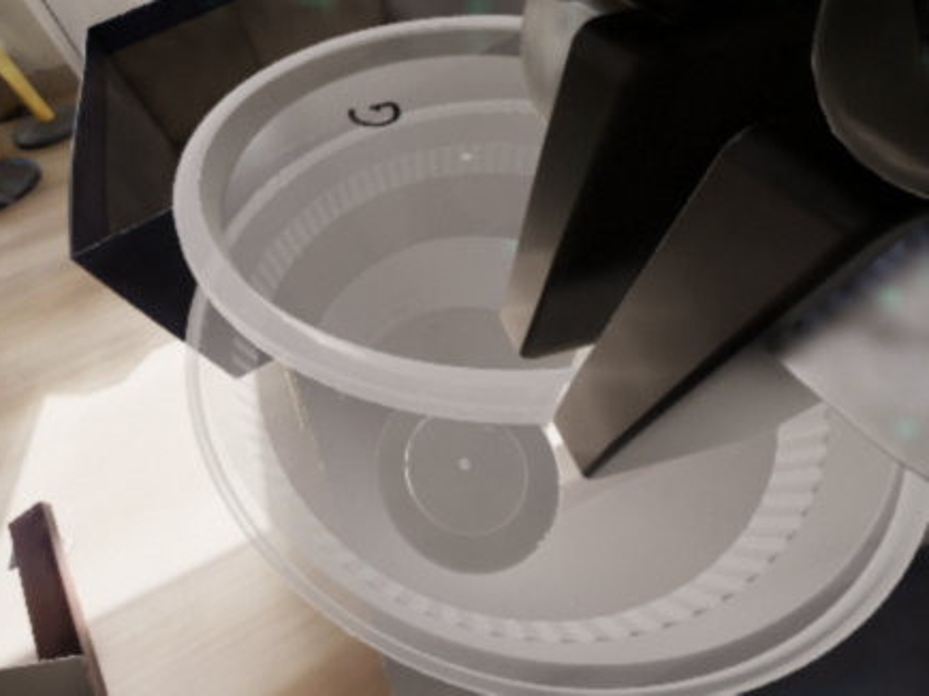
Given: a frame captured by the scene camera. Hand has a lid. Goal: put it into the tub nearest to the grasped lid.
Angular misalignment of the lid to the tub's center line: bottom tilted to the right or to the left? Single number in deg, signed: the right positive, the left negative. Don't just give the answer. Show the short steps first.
Bottom at (466, 158)
10 mm back along its center line: (471, 113)
If it were straight, that would be at (468, 113)
The difference has a component of 3.0 px to the right
At about 5.27 px/mm, that's 3.0 / 5.27 = 0.6 mm
Its upper end leans asin(0.6 / 10) = 3° that way, so its bottom points to the left
Answer: -3
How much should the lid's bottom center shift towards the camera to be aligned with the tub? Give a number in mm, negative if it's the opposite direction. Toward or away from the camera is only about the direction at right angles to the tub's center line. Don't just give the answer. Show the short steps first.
Bottom at (466, 158), tub at (492, 260)
Gap along the axis ≈ 6.3 mm
Pushed straight in, it lands at (465, 183)
Its miss has a component of 75.3 px further from the camera
Scale that way ≈ 3.28 px/mm
Offset = 75.3 / 3.28 = 23.0 mm
Answer: 23.0
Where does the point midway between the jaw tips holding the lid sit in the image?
(613, 372)
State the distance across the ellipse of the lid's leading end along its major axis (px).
541 px
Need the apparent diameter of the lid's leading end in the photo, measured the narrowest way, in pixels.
333 px
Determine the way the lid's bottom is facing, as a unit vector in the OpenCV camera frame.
[0.07, 0.62, 0.78]
